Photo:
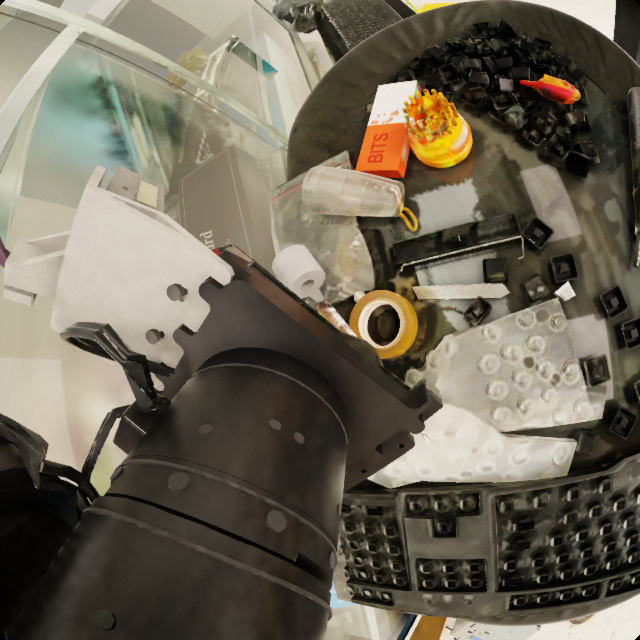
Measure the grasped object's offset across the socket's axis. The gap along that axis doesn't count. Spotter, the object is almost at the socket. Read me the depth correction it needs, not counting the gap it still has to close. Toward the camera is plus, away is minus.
-7.4 mm
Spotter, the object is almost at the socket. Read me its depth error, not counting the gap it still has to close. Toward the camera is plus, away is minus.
+7.4 mm
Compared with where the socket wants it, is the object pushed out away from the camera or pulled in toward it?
Pulled in
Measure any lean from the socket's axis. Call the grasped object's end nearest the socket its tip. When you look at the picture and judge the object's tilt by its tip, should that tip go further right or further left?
The tip should go further right.
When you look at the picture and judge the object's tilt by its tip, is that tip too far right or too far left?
The tip is too far left.
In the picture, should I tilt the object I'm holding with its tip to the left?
No
